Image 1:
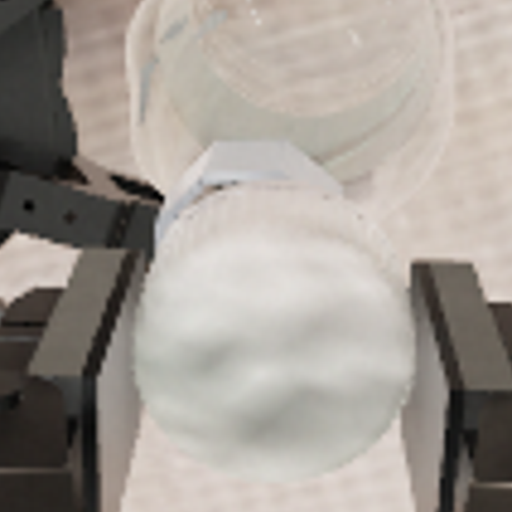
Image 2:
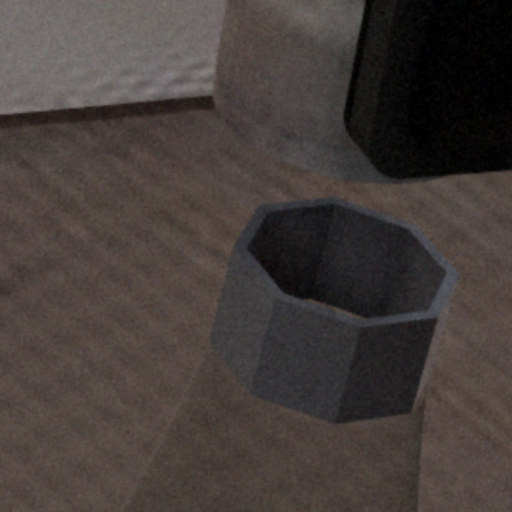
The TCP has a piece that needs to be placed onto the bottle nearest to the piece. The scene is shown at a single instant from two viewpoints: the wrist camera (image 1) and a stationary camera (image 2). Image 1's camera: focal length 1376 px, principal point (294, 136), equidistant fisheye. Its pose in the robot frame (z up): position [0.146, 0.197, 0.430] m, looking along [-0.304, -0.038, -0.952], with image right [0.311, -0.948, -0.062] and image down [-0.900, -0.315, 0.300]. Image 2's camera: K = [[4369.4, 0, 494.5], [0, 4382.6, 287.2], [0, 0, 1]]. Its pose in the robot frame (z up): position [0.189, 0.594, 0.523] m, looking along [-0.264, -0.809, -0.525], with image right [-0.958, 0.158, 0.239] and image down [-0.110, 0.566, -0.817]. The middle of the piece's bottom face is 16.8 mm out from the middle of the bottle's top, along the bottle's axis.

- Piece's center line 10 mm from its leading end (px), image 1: (274, 337)
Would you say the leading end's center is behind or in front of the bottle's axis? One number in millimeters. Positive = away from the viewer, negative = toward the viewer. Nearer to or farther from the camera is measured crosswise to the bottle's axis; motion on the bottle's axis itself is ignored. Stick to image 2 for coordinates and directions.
3
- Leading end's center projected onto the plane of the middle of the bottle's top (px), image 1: (285, 250)
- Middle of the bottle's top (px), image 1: (248, 259)
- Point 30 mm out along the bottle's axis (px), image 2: (407, 34)
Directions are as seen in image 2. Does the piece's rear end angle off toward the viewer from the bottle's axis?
No
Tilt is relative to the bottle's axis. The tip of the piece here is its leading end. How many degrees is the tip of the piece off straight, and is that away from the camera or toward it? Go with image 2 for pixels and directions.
2°, toward the camera
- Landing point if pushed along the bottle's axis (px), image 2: (318, 236)
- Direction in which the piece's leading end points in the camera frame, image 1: [0.00, -0.27, 0.96]
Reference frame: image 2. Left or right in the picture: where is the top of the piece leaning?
Left
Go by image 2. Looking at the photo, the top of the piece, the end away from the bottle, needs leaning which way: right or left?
right
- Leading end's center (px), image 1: (275, 303)
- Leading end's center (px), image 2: (351, 112)
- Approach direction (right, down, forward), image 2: [-0.24, 0.82, 0.53]
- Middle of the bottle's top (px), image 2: (347, 260)
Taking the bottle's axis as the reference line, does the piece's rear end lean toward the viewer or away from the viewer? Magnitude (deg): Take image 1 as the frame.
2 degrees toward
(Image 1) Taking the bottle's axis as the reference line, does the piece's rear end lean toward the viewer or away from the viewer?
Toward
